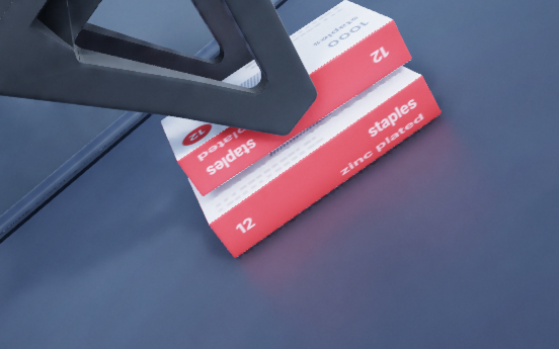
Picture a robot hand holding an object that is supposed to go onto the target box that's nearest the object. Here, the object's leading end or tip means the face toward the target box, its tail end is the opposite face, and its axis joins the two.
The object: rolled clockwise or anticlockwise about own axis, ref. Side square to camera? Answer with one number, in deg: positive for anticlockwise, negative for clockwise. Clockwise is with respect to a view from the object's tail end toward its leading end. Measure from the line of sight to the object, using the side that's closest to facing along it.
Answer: 5

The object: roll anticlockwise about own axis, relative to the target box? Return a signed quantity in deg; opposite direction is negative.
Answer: -1

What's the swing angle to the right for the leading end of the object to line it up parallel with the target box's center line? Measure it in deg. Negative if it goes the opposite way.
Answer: 1

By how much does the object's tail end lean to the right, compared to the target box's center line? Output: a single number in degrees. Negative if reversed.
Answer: 1

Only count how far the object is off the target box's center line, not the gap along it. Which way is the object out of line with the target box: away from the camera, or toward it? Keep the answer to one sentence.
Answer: It is out of line away from the camera.

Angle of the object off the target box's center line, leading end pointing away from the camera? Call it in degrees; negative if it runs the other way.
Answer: 1

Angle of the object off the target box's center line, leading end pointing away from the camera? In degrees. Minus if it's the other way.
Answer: 1

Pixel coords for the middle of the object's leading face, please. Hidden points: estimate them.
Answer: (289, 109)

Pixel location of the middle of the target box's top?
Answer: (295, 129)

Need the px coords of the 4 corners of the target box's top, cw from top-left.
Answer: (185, 177), (370, 49), (424, 74), (206, 224)

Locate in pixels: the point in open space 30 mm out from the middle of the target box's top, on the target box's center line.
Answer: (238, 39)

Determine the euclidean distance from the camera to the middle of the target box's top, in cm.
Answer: 20.8 cm

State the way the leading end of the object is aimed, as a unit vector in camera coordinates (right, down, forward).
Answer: [0.48, 0.75, 0.46]

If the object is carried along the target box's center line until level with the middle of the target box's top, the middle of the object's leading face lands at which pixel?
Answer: (293, 116)

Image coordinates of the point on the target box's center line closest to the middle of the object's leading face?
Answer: (291, 122)
